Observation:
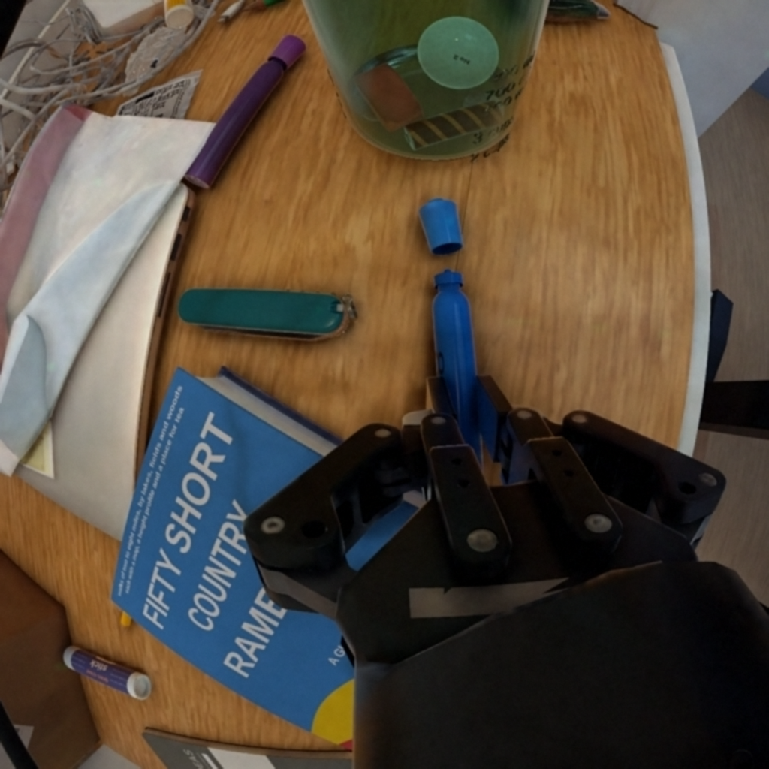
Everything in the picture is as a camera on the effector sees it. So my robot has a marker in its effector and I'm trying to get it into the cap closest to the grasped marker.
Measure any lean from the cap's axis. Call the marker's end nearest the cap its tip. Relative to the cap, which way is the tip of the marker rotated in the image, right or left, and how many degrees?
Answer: Right, 6 degrees
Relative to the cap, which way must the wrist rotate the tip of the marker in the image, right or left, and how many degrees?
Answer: Left, 6 degrees
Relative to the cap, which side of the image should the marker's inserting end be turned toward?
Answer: Left
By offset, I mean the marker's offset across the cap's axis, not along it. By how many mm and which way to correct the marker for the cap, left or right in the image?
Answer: 2 mm right
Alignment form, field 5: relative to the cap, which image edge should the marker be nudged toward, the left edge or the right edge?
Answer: Right edge
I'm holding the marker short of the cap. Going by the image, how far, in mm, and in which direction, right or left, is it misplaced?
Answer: 2 mm, left
